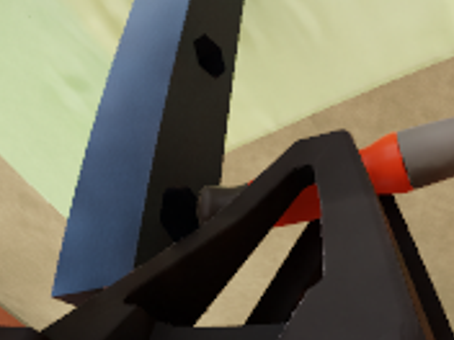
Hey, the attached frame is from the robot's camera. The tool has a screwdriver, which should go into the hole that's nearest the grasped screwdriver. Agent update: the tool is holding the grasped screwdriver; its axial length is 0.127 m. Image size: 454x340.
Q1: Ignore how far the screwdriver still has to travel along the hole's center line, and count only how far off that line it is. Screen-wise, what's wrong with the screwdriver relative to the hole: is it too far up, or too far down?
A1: It's too far down on the screen.

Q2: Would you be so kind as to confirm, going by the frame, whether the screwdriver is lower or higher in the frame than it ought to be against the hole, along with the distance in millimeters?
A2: Lower, 2 mm

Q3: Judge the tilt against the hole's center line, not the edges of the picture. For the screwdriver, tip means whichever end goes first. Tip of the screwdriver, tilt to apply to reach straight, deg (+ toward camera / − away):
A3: -12°
